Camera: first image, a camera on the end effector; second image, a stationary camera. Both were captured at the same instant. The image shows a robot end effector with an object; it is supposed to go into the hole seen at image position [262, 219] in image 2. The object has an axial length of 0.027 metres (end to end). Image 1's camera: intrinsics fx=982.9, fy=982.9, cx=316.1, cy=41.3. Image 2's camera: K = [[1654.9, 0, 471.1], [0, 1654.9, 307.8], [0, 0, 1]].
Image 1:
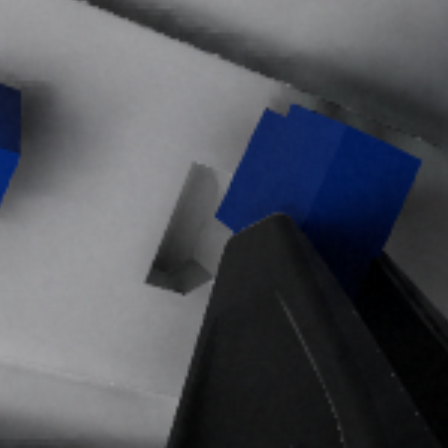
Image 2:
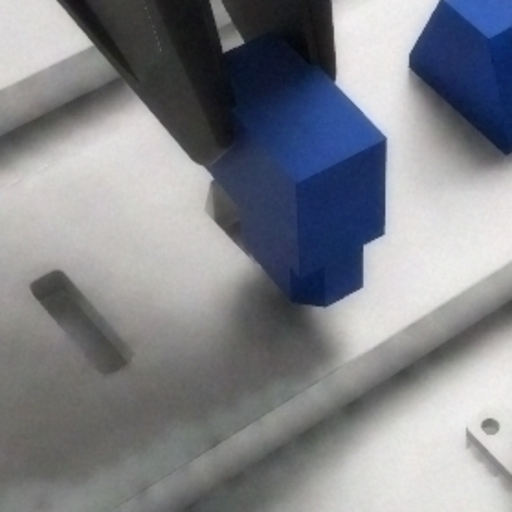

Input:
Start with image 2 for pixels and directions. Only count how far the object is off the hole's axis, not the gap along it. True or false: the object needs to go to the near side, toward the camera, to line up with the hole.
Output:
False

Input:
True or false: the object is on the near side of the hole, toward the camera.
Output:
True

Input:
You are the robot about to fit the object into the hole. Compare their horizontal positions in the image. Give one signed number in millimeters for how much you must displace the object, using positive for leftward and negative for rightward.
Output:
+4 mm
